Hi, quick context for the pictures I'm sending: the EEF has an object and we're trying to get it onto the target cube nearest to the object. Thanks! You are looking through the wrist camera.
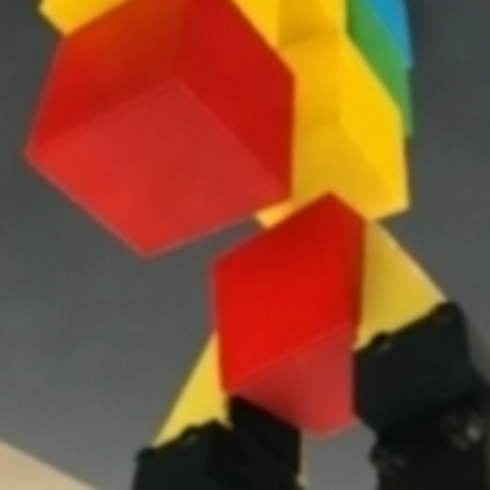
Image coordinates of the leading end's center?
x=315, y=258

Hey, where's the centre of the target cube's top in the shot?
x=312, y=191

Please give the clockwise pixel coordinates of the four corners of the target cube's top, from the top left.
x=209, y=173, x=342, y=120, x=410, y=210, x=287, y=251

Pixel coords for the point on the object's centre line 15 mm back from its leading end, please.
x=324, y=320

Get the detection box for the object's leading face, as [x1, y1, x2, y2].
[208, 186, 417, 318]

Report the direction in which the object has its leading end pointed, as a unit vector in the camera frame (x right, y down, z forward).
[-0.10, -0.82, 0.57]

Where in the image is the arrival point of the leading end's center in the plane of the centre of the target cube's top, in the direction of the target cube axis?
x=315, y=204

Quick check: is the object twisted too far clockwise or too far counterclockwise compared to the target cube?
counterclockwise

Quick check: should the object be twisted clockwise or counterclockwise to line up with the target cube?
clockwise

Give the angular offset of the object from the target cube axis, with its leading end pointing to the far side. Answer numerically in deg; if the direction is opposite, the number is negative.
1

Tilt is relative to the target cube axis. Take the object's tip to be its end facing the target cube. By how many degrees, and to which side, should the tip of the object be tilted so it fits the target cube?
7° to the right

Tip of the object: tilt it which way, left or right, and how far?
7° to the right

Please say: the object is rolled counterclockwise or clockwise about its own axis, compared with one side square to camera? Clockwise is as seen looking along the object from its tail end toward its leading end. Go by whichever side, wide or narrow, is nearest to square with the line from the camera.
counterclockwise

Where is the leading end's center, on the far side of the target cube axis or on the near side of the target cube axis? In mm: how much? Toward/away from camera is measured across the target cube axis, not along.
4.3 mm to the far side
